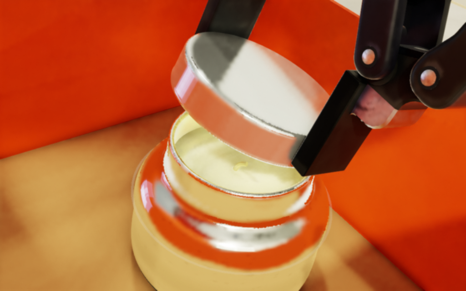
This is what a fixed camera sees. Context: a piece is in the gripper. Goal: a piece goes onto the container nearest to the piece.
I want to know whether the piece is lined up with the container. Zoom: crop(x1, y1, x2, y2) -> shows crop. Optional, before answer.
crop(90, 0, 370, 280)
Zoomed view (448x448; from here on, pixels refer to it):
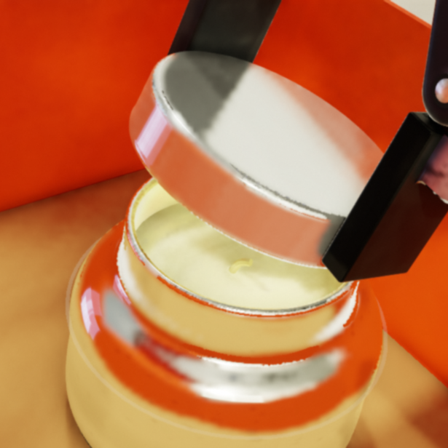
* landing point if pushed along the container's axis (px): x=244, y=226
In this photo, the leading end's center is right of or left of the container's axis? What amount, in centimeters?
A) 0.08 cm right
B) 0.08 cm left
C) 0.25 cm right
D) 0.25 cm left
B
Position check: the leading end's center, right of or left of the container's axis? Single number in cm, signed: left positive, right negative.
+0.08
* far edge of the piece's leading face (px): x=263, y=119
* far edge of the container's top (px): x=261, y=161
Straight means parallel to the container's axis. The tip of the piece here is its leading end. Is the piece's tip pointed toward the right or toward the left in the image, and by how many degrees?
Toward the left, 17°
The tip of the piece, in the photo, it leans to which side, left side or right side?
left
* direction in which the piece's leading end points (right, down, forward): [-0.45, 0.74, 0.50]
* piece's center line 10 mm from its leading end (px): x=276, y=140
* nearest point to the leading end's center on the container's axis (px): x=258, y=176
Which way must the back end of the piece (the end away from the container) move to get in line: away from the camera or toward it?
Toward it
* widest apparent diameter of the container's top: 244 px
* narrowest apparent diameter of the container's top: 149 px
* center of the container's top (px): x=247, y=227
